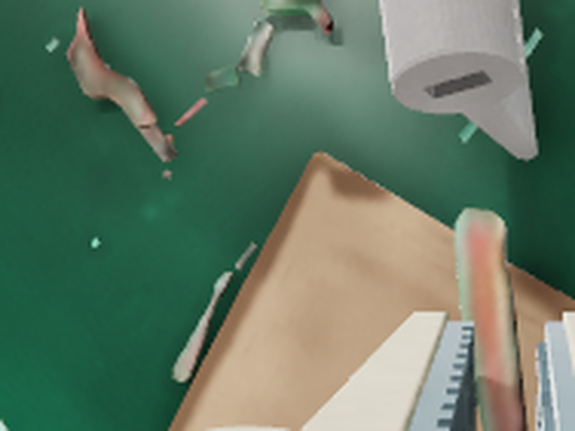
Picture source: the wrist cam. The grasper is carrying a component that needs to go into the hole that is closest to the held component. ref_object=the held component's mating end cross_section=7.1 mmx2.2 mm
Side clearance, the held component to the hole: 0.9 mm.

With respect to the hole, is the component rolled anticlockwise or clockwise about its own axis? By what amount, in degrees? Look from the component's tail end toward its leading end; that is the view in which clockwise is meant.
clockwise, 9°

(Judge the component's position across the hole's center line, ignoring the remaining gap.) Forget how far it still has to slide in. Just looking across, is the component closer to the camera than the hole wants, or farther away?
closer

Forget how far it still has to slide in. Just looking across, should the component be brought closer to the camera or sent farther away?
farther away

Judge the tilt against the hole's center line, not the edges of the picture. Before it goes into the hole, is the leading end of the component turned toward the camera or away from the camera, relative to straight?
away

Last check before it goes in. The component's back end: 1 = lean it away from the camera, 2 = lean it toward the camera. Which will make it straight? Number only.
1

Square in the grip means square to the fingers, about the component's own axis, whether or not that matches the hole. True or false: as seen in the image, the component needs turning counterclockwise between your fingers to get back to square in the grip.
False

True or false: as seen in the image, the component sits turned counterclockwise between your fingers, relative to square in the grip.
True

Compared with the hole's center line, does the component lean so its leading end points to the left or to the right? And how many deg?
0°

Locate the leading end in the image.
(475, 210)

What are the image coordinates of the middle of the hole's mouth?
(458, 85)

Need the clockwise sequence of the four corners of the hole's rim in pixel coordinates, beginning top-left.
(422, 88), (483, 70), (493, 82), (433, 99)

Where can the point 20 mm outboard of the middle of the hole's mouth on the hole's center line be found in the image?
(477, 235)

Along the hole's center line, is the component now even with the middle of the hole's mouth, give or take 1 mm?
no

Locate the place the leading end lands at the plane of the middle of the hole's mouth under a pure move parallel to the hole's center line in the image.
(457, 71)

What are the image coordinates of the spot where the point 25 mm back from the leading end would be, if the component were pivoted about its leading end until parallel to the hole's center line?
(500, 400)
